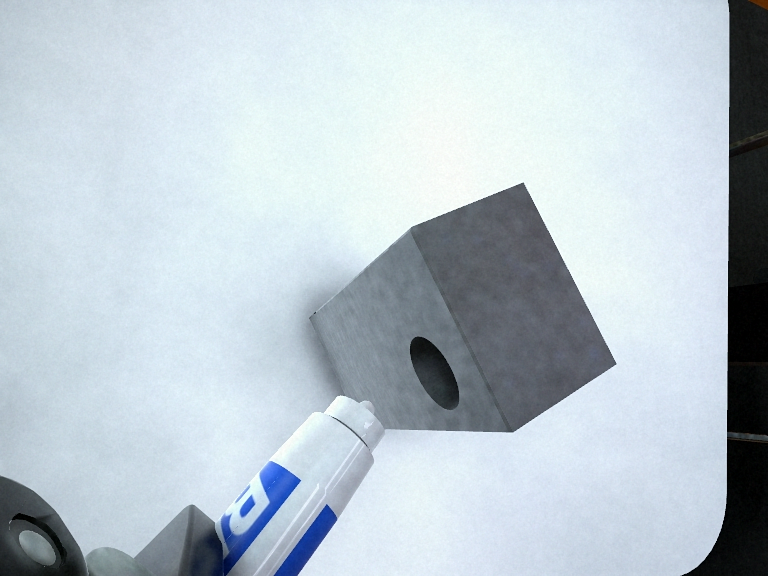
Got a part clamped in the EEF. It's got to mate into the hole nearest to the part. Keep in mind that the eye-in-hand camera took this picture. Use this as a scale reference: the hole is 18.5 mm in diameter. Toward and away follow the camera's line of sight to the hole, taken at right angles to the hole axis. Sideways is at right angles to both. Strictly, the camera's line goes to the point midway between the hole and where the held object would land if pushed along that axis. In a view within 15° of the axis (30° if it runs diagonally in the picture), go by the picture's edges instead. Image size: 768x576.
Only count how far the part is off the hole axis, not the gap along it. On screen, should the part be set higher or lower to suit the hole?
lower

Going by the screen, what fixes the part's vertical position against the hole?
Bring it lower

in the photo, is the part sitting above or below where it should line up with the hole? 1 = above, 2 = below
1

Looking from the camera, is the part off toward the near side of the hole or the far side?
Near side

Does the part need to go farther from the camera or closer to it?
Farther from the camera, by 4.1 mm.

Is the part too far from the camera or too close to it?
Too close to the camera, by 4.1 mm.

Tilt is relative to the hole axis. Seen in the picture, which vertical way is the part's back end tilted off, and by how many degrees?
Down, 22°

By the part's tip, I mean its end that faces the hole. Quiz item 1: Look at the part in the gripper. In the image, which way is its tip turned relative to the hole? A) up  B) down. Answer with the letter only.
A

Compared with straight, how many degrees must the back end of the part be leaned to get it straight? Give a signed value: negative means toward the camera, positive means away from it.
+4°

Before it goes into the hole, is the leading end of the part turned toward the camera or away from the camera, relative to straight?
away

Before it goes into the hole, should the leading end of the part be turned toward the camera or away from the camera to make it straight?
toward
